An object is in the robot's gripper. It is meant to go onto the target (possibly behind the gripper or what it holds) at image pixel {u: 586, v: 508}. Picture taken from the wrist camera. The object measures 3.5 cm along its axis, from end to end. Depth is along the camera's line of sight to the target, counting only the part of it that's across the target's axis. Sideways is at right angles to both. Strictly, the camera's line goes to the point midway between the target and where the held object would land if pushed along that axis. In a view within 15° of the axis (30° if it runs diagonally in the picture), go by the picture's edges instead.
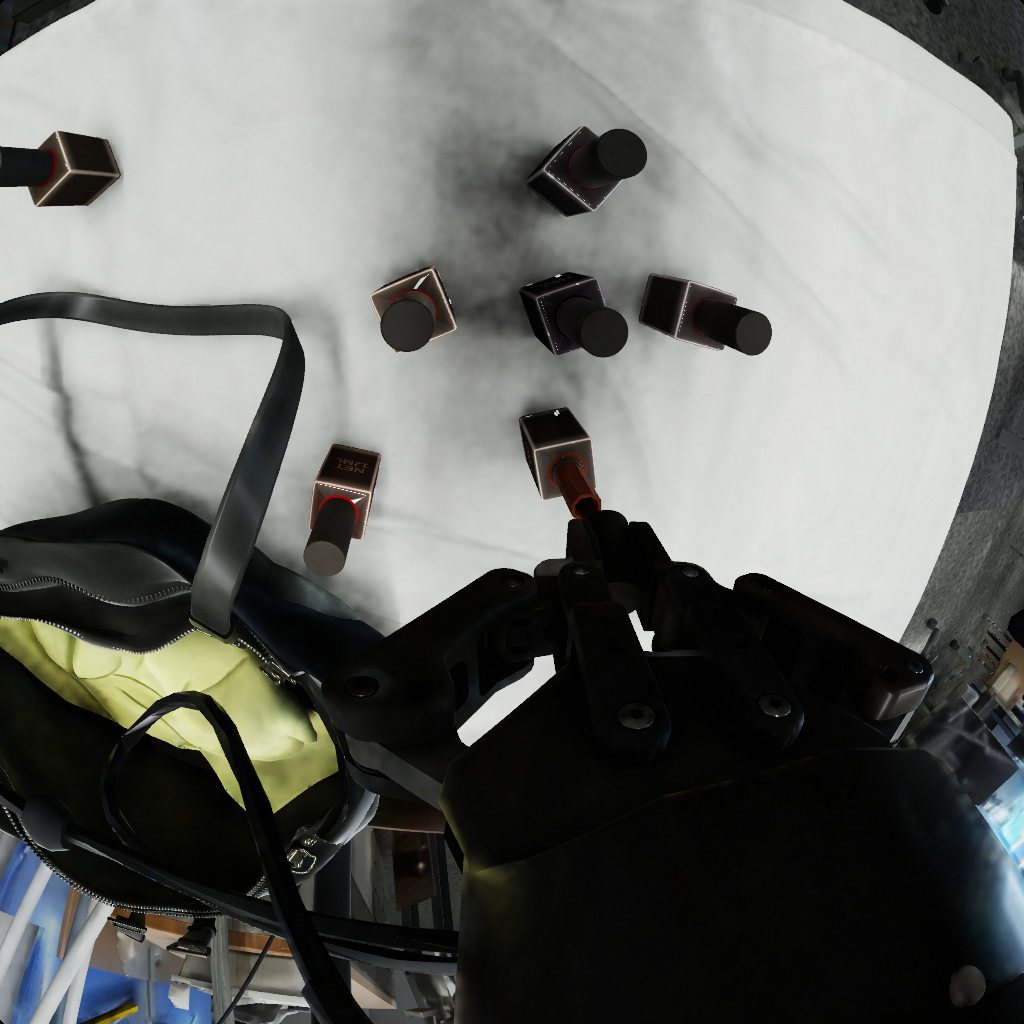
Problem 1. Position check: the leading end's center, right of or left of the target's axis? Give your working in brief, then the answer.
Leading end at (605, 527), target at (586, 508)
Gap along the axis ≈ 16.1 mm
Pushed straight on, it lands at (592, 505)
Its miss has a component of 6.6 px right
Scale that way ≈ 2.6 px/mm
Offset = 6.6 / 2.6 = 2.5 mm
Answer: Right
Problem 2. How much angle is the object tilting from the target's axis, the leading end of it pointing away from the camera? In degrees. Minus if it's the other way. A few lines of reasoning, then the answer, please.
Leading end at (605, 527)
30 mm back along its center line: (614, 589)
If it were straight, that would be at (632, 578)
The difference has a component of 2.6 px farther from the camera
At about 2.31 px/mm, that's 2.6 / 2.31 = 1.1 mm
Its rear end leans asin(1.1 / 30) = 2° that way, so its leading end points closer to the camera
Answer: -2
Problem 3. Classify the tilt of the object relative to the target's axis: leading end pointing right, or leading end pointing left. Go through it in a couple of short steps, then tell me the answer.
Leading end at (605, 527)
30 mm back along its center line: (614, 589)
If it were straight, that would be at (632, 578)
The difference has a component of 21.0 px left
At about 3.21 px/mm, that's 21.0 / 3.21 = 6.5 mm
Its rear end leans asin(6.5 / 30) = 13° that way, so its leading end points right
Answer: Right
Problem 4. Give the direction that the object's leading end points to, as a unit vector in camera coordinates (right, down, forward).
[0.04, -0.62, 0.78]
